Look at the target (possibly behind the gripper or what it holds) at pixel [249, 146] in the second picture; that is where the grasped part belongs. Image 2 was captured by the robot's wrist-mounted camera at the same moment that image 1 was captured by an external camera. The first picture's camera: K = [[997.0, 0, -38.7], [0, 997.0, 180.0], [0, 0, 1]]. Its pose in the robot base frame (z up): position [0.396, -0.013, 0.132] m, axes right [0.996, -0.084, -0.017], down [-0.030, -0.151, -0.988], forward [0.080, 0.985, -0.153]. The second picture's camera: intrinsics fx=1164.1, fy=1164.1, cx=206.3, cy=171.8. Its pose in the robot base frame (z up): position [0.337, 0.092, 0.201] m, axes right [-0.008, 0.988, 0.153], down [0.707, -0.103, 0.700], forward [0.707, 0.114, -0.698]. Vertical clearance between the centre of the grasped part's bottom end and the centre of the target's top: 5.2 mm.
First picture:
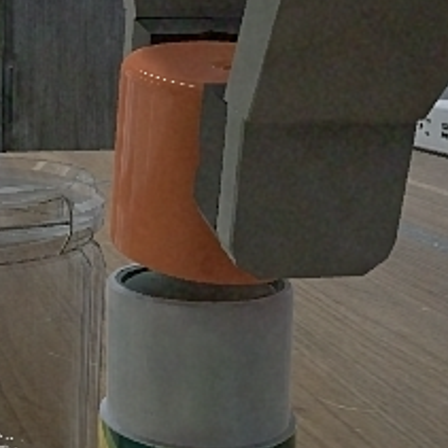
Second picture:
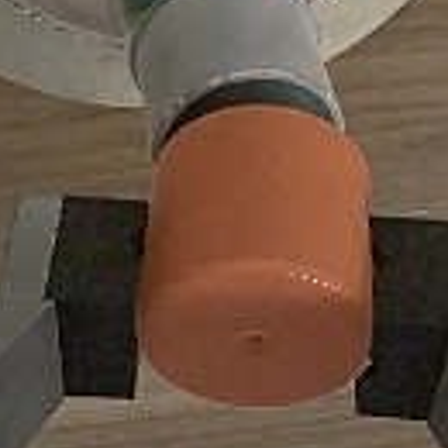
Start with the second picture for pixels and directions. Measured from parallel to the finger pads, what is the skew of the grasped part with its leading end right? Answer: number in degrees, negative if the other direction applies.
0
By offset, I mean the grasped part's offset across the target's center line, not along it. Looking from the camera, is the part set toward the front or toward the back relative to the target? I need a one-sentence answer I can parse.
It is set toward the back.
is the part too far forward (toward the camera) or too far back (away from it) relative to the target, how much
too far back, 2 mm
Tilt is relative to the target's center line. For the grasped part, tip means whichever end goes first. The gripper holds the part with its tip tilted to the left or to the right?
The tip is tilted to the right.
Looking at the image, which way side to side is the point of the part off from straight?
Right
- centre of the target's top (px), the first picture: (198, 279)
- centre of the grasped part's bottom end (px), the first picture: (209, 239)
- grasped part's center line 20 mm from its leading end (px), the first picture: (224, 96)
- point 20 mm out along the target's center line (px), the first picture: (201, 131)
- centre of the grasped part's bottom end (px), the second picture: (261, 184)
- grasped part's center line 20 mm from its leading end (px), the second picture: (256, 313)
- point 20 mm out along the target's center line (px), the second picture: (280, 267)
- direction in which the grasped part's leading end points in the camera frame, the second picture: [0.06, -0.71, 0.70]
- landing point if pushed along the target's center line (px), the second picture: (253, 155)
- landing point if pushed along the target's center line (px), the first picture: (208, 277)
